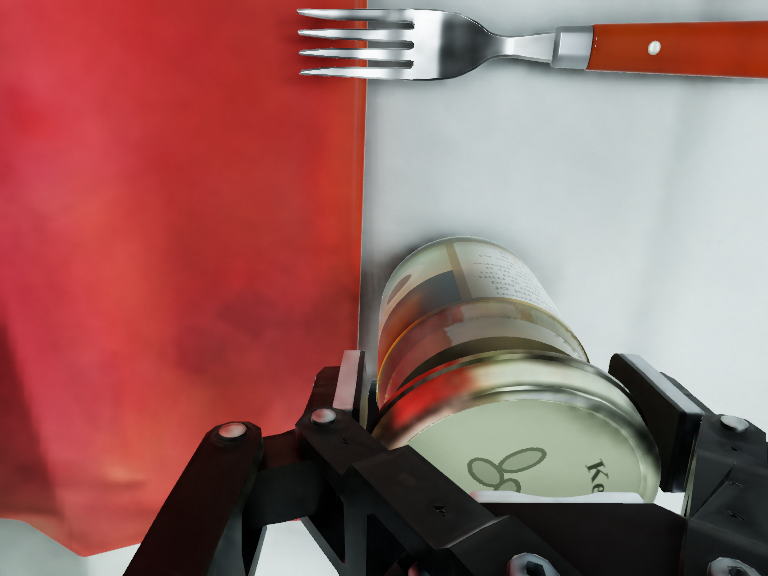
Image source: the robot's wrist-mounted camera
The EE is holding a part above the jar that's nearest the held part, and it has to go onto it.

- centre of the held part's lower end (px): (501, 463)
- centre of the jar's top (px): (494, 434)
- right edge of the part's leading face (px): (646, 432)
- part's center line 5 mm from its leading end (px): (504, 478)
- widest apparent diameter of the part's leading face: 289 px
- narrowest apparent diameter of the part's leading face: 200 px
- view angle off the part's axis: 49°
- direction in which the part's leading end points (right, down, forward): [0.00, -0.49, 0.87]
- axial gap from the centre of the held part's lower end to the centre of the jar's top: 19.5 mm
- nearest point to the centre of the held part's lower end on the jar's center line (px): (507, 481)
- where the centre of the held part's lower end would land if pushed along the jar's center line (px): (488, 417)
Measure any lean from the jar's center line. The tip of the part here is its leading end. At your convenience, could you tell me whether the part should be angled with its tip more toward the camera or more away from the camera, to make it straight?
Away
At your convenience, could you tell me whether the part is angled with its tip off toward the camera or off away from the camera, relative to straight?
Toward
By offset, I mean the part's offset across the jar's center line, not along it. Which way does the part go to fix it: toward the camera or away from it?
Away from the camera, 6.3 mm.
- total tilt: 6°
